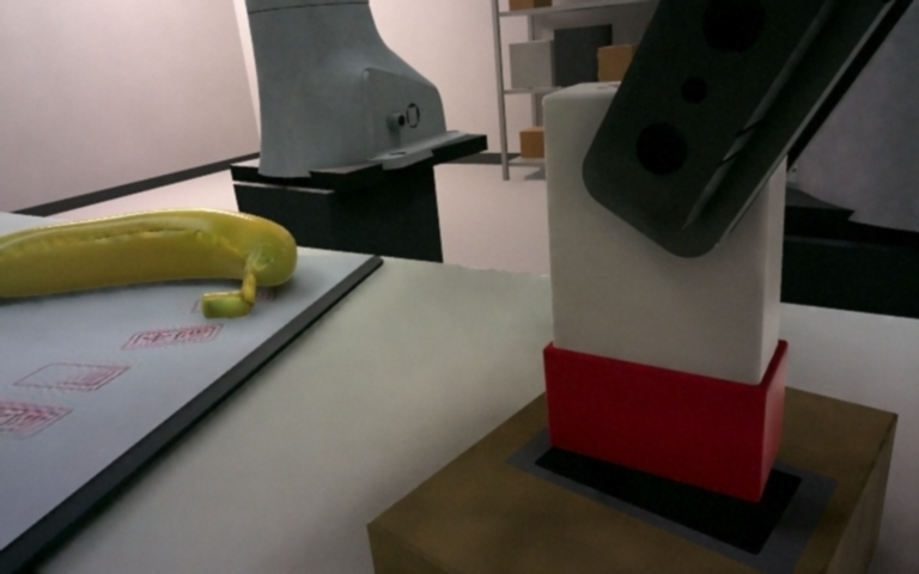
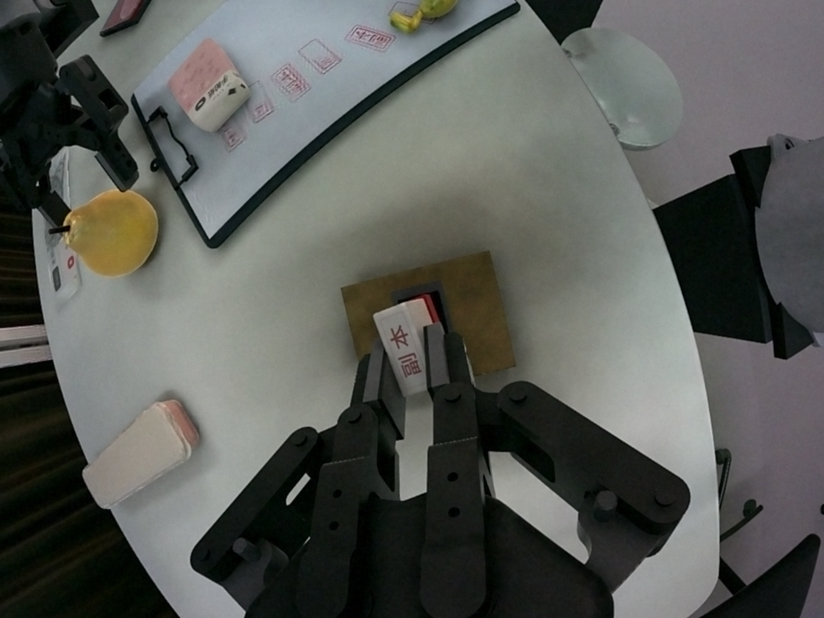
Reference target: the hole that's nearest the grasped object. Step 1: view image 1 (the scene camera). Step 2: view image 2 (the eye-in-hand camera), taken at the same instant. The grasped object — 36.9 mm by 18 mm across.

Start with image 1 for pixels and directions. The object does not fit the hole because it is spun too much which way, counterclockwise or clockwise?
counterclockwise
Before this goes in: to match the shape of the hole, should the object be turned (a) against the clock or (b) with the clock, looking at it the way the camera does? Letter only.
b
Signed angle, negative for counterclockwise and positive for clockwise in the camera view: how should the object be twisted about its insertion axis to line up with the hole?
7°
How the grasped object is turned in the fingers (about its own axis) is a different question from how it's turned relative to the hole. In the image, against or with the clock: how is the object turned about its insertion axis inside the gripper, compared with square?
against the clock
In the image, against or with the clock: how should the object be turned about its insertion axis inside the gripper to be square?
with the clock
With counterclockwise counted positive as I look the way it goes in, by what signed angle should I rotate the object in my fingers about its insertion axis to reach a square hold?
-5°
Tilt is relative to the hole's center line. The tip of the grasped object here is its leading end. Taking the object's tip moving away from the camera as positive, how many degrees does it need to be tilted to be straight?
-2°
